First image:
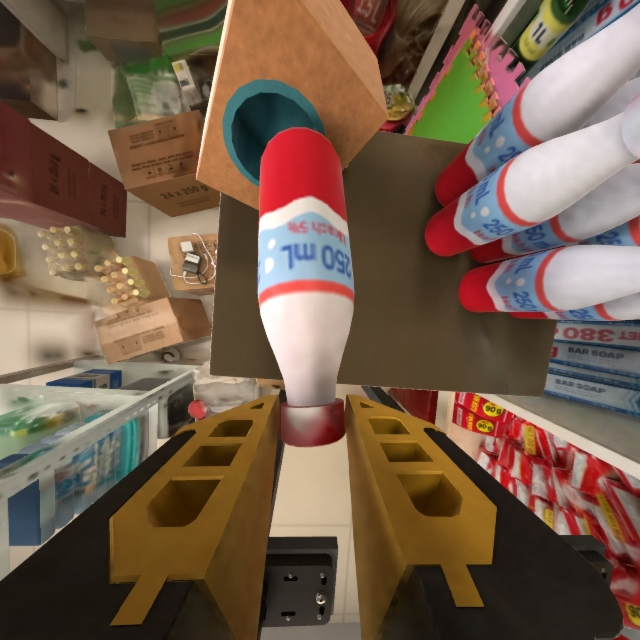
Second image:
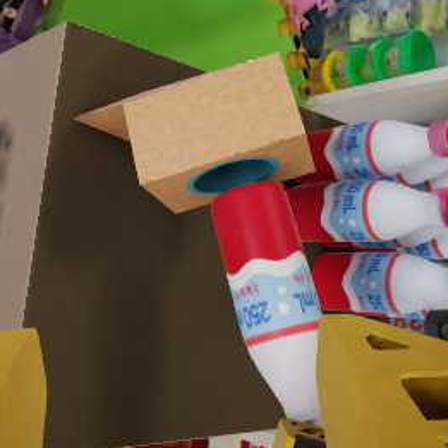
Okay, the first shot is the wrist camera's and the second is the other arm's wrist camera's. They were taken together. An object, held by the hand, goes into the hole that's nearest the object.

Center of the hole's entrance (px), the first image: [277, 150]
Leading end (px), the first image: [301, 170]
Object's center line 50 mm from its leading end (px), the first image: [304, 245]
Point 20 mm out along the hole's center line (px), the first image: [276, 177]
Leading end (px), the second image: [246, 193]
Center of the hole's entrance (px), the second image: [232, 176]
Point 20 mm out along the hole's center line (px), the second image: [241, 208]
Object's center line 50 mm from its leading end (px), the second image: [268, 275]
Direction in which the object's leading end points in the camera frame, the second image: [-0.22, -0.90, 0.38]
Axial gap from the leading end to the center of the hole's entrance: 8 mm
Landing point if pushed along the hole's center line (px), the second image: [242, 181]
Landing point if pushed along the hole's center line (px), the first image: [301, 160]
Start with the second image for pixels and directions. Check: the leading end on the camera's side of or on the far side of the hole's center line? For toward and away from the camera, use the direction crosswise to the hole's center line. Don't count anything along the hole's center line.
Far side
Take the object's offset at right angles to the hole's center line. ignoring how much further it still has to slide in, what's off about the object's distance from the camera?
it's too far
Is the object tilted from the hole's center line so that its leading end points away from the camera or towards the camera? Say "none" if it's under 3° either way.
none
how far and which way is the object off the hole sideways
5 mm right
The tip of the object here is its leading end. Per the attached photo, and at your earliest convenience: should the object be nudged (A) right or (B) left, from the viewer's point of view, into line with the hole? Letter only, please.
B
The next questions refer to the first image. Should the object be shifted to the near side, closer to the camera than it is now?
Yes
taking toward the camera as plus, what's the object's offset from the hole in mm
-4 mm
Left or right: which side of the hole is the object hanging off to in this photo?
right
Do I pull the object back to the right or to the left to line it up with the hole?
left
